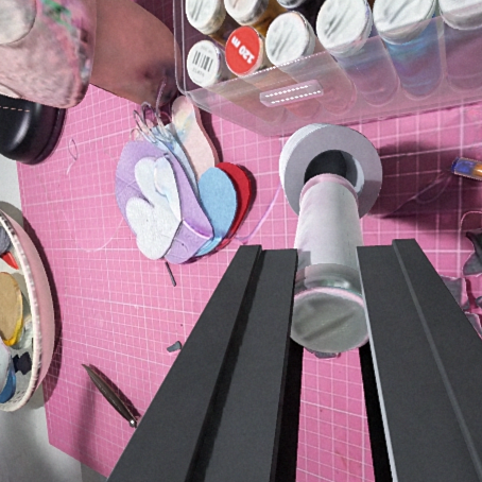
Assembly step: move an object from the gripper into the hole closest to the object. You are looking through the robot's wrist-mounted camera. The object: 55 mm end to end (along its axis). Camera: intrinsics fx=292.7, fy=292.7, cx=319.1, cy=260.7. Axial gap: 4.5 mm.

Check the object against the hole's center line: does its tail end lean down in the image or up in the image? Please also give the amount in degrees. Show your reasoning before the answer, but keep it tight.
Leading end at [328, 200]
50 mm back along its center line: [327, 298]
If it were straight, that would be at [379, 268]
The difference has a component of 29.7 px down in the image
At about 4.27 px/mm, that's 29.7 / 4.27 = 7.0 mm
Its tail end leans asin(7.0 / 50) = 8° that way, so its leading end points up in the image
Final answer: 8 degrees down
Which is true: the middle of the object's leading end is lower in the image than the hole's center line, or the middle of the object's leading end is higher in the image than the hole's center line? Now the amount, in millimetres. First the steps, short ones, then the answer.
Leading end at [328, 200], hole at [334, 181]
Gap along the axis ≈ 4.5 mm
Pushed straight in, it lands at [326, 197]
Its miss has a component of 15.2 px down in the image
Scale that way ≈ 2.82 px/mm
Offset = 15.2 / 2.82 = 5.4 mm
Final answer: 5.4 mm lower
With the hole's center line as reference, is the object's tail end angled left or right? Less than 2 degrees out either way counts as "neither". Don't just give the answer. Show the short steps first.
Leading end at [328, 200]
50 mm back along its center line: [327, 298]
If it were straight, that would be at [379, 268]
The difference has a component of 49.2 px left
At about 4.84 px/mm, that's 49.2 / 4.84 = 10.2 mm
Its tail end leans asin(10.2 / 50) = 12° that way, so its leading end points right
Final answer: left
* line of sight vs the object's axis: 23 degrees
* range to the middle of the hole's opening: 10.7 cm
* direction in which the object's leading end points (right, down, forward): [0.03, -0.57, 0.82]
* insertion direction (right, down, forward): [-0.17, -0.45, 0.88]
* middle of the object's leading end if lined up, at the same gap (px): [337, 184]
